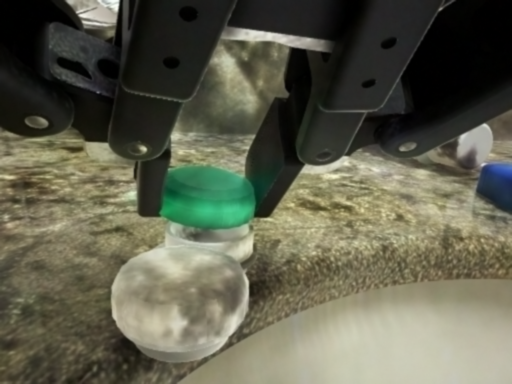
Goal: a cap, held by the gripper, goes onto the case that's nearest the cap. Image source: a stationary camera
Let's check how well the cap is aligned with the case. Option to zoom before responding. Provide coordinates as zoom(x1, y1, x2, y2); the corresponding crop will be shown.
zoom(120, 130, 290, 300)
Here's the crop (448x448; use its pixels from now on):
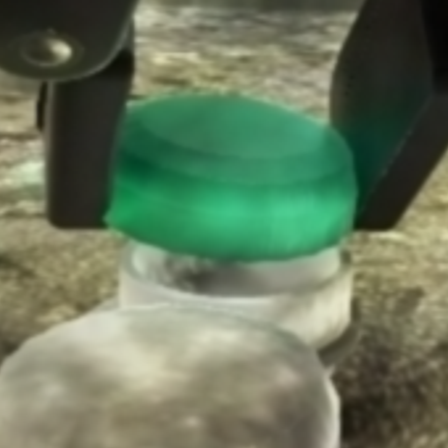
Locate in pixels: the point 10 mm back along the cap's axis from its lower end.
(232, 126)
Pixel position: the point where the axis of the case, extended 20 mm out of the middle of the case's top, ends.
(239, 87)
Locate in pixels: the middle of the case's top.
(237, 253)
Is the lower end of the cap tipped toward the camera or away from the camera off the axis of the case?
Away
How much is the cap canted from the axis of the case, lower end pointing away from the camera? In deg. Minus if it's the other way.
3
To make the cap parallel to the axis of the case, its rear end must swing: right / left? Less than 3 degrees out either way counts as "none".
Left
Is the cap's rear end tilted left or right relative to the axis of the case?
Right
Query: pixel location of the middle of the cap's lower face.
(222, 204)
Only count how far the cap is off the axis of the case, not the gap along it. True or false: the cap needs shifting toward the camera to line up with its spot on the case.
True
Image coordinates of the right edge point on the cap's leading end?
(353, 218)
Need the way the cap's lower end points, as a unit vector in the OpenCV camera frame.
[-0.15, 0.93, 0.34]
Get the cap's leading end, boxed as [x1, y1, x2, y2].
[86, 156, 354, 264]
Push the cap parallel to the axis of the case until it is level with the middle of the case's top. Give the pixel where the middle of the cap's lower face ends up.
(222, 236)
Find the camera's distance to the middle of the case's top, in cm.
13.3 cm
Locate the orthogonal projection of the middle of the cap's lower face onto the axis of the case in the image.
(237, 221)
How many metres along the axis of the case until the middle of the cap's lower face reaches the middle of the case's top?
0.0041 m
